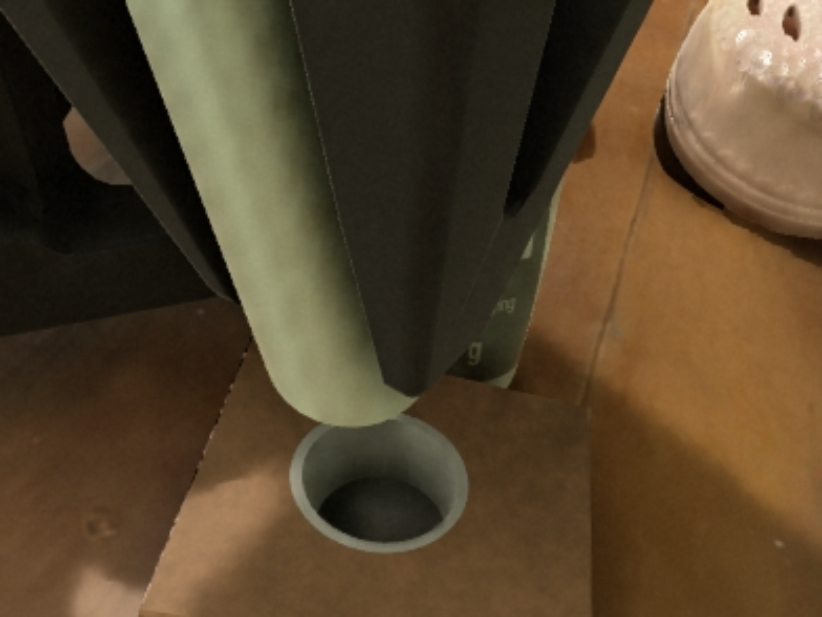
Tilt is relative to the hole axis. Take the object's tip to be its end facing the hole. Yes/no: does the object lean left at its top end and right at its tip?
yes
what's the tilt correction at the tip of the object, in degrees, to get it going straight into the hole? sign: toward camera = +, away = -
+12°
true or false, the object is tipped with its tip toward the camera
false
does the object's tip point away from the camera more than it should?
yes
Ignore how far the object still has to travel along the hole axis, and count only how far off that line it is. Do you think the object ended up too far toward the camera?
Yes
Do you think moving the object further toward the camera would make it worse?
Yes
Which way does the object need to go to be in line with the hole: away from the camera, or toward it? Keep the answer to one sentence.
It needs to go away from the camera.
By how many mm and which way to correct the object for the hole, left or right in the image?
3.5 mm right
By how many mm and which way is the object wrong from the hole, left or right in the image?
3.5 mm left
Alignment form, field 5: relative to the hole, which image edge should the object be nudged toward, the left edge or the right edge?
Right edge
